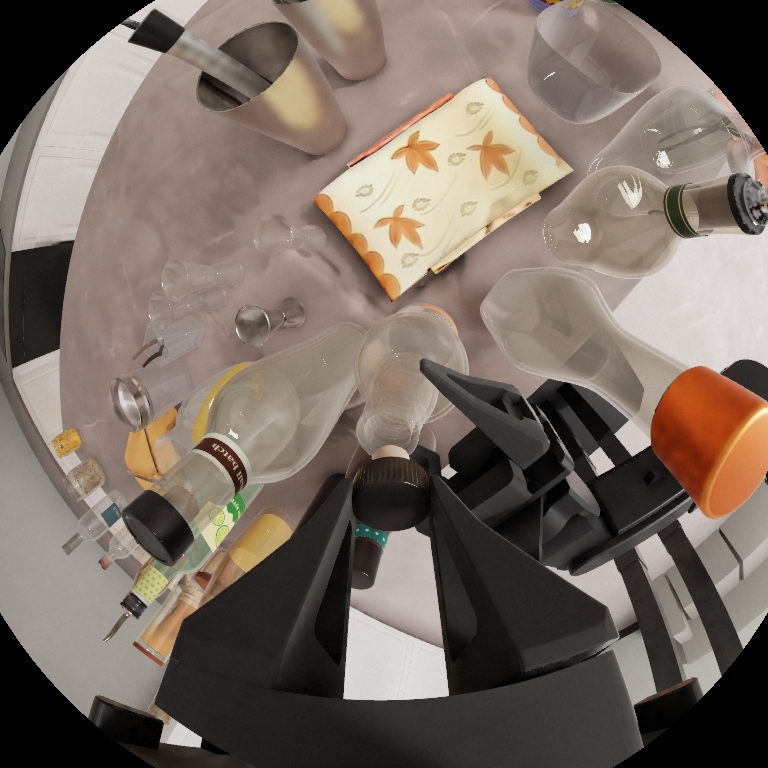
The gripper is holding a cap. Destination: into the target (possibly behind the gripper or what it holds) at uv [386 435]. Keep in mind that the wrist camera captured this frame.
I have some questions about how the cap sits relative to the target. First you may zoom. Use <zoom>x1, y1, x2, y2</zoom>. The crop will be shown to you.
<zoom>330, 380, 480, 530</zoom>
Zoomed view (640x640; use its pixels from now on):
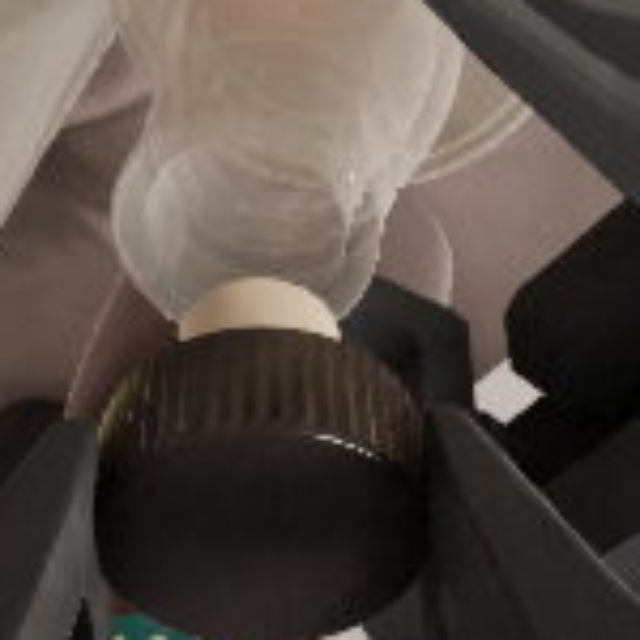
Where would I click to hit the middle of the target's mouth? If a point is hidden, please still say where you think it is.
x=241, y=236
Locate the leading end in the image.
x=257, y=335
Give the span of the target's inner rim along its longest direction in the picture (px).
209
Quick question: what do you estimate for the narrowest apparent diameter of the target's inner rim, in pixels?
176
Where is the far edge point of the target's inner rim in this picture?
x=214, y=317
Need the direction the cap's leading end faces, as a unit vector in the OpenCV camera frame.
[0.00, -0.44, 0.90]
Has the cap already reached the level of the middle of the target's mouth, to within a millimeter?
no
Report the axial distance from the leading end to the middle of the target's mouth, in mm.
19.2
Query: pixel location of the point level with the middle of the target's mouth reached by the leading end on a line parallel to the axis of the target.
x=288, y=235
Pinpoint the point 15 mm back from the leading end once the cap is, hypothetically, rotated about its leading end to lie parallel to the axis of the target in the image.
x=227, y=431
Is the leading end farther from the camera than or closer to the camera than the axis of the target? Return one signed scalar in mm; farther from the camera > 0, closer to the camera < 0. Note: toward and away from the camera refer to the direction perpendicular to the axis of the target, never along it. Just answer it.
-2.0
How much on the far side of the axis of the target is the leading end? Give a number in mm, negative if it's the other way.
-2.0
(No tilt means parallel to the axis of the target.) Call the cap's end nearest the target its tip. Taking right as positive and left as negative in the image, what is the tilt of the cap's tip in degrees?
-12.0°
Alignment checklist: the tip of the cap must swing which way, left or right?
right
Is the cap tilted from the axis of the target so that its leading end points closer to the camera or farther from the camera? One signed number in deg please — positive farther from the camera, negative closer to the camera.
-2.4
